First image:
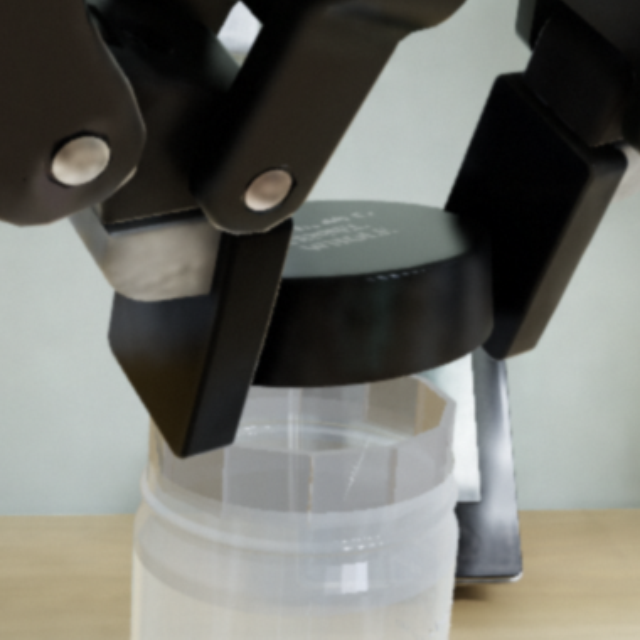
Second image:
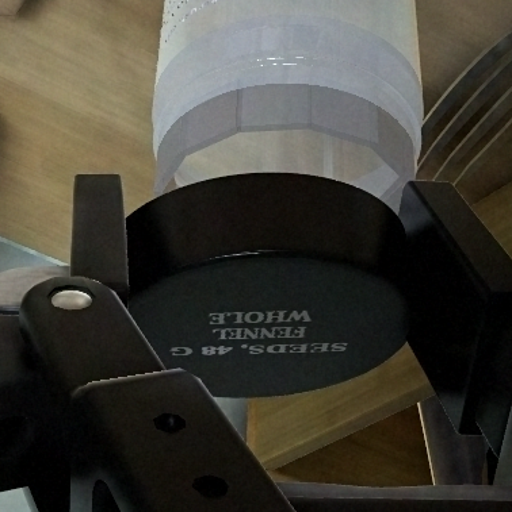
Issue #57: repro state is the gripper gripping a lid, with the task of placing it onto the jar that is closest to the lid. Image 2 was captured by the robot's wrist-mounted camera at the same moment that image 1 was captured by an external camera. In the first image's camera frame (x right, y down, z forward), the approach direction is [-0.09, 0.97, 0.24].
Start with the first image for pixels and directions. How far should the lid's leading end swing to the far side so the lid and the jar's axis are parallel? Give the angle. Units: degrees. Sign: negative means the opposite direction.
-2
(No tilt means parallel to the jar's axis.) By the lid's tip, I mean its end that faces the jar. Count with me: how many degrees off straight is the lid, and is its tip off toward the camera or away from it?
2 degrees, away from the camera.
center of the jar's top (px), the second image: x=283, y=207
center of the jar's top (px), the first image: x=307, y=397
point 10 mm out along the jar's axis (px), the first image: x=311, y=327
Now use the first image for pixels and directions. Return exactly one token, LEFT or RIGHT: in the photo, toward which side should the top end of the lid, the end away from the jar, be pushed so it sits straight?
RIGHT
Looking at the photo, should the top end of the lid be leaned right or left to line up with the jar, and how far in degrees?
Right, 6°
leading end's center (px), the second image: x=252, y=259
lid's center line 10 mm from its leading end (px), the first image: x=320, y=257
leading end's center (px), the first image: x=323, y=327
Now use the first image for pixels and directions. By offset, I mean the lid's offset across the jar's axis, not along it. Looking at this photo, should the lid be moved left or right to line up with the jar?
It should be moved left.
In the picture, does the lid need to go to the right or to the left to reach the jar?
It needs to go to the left.
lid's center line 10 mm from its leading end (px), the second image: x=257, y=315
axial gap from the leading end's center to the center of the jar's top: 8.8 mm
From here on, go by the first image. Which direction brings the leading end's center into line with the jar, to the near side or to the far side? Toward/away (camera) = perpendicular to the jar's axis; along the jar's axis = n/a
near side
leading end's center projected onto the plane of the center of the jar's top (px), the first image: x=320, y=387
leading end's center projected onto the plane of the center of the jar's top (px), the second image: x=253, y=215
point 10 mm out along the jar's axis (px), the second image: x=282, y=258
